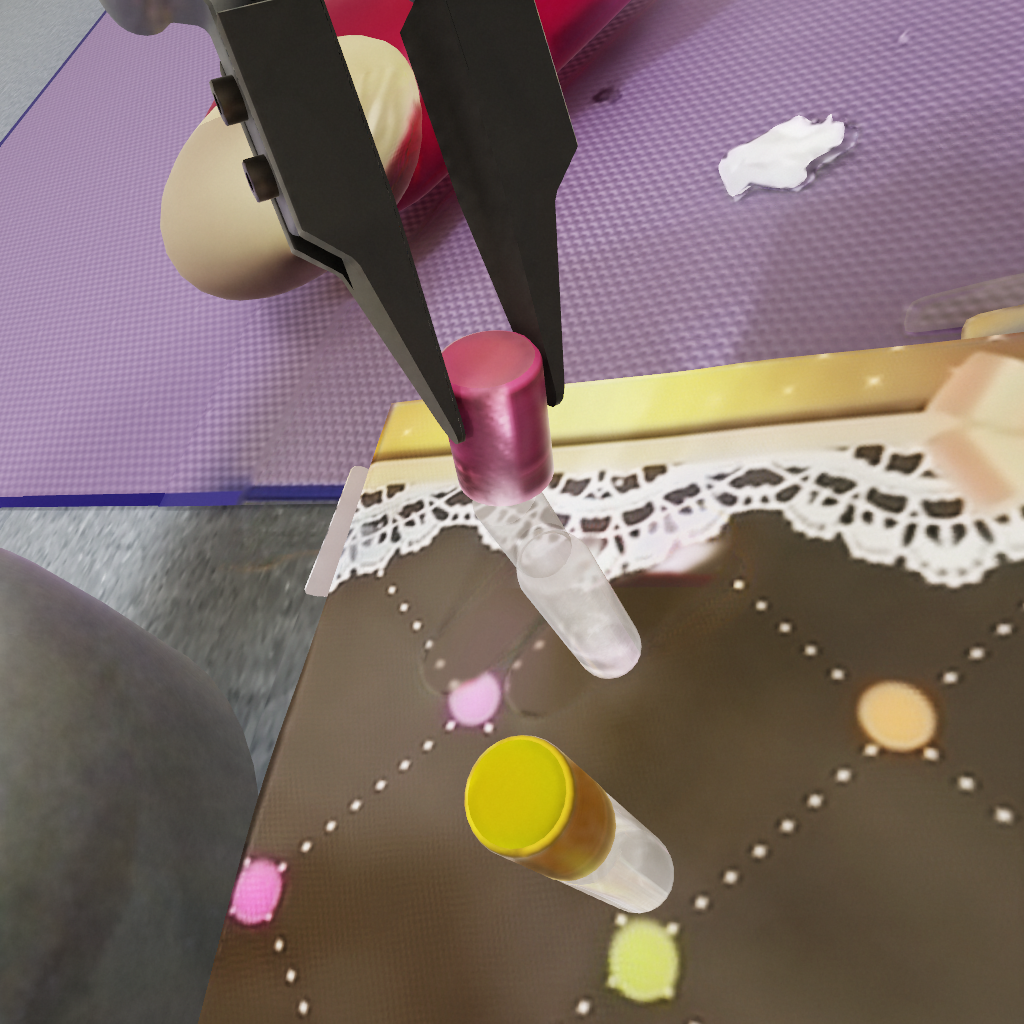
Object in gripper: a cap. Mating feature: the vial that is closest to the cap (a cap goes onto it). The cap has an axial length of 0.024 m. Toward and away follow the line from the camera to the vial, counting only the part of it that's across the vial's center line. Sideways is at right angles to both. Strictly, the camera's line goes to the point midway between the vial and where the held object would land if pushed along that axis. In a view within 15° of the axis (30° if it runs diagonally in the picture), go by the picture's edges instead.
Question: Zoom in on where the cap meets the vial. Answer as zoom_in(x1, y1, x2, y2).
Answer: zoom_in(310, 240, 600, 530)
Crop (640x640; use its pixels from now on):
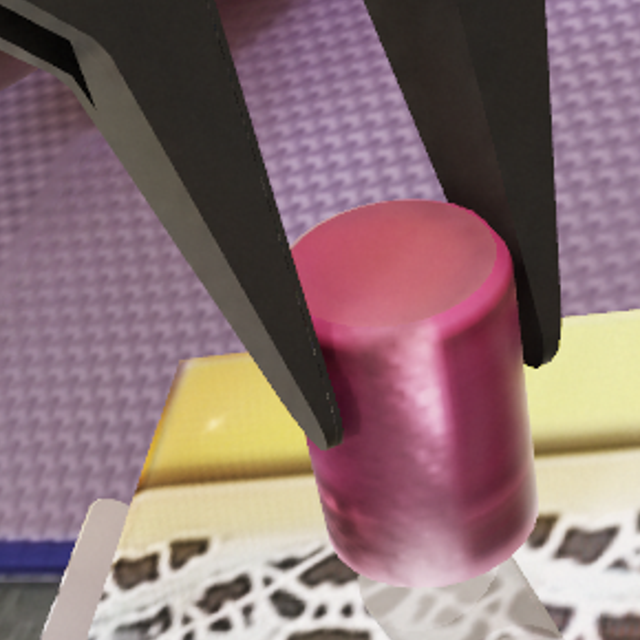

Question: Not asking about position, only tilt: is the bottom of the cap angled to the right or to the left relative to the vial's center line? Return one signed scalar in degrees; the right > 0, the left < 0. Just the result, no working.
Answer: -18

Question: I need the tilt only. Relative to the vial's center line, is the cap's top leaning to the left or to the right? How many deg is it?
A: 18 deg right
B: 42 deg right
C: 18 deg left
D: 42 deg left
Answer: A

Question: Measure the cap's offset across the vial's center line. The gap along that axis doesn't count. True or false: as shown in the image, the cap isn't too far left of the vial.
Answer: True

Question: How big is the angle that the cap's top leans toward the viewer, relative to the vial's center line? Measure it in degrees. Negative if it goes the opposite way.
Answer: -4

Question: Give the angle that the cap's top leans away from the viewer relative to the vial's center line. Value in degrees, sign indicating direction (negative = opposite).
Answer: +4

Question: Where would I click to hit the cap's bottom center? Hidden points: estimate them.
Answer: (432, 511)

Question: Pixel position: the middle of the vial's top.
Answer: (428, 564)

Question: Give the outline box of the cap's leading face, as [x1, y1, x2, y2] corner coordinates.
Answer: [327, 442, 538, 587]

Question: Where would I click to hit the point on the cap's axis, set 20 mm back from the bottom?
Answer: (397, 303)

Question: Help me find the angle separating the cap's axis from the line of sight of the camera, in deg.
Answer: 48 deg

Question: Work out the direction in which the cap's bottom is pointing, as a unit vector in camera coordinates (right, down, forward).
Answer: [0.12, 0.70, 0.71]

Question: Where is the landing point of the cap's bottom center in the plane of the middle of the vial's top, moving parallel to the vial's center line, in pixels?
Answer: (460, 553)

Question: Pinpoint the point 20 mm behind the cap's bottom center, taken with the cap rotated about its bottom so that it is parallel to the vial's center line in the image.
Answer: (327, 354)

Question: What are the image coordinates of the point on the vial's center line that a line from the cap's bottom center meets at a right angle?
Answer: (399, 522)

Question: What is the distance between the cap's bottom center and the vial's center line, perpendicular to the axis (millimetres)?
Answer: 2.8 mm
